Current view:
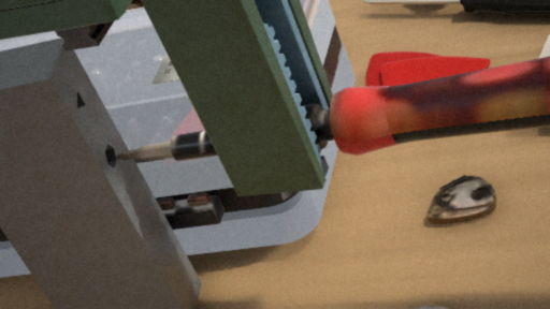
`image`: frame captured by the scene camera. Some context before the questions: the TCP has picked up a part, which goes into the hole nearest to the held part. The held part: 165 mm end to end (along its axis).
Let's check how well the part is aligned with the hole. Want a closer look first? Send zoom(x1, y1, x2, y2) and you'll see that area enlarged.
zoom(80, 110, 200, 230)
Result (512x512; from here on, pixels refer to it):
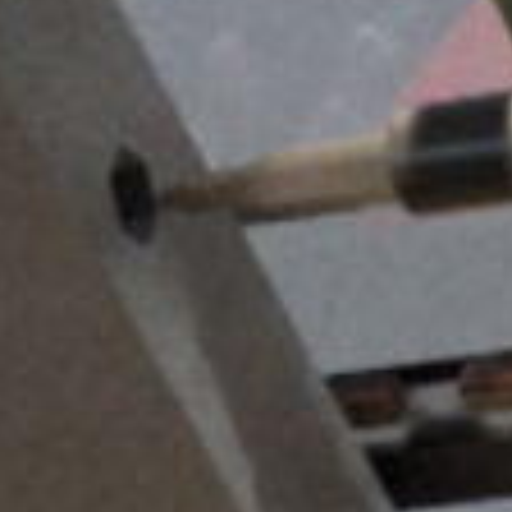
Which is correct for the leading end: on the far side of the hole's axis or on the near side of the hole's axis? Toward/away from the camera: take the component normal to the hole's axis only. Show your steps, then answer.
Leading end at [160, 201], hole at [134, 196]
Gap along the axis ≈ 0.3 mm
Pushed straight in, it lands at [157, 201]
Its miss has a component of 21.6 px to the far side
Scale that way ≈ 6.68 px/mm
Offset = 21.6 / 6.68 = 3.2 mm
Answer: Far side
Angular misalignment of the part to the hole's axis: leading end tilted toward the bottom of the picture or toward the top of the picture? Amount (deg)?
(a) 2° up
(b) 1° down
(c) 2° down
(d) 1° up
a
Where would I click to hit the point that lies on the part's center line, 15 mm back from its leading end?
[364, 169]
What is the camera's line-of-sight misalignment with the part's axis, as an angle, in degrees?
60°
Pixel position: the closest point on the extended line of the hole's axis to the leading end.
[137, 196]
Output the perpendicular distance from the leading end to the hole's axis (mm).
3.3 mm
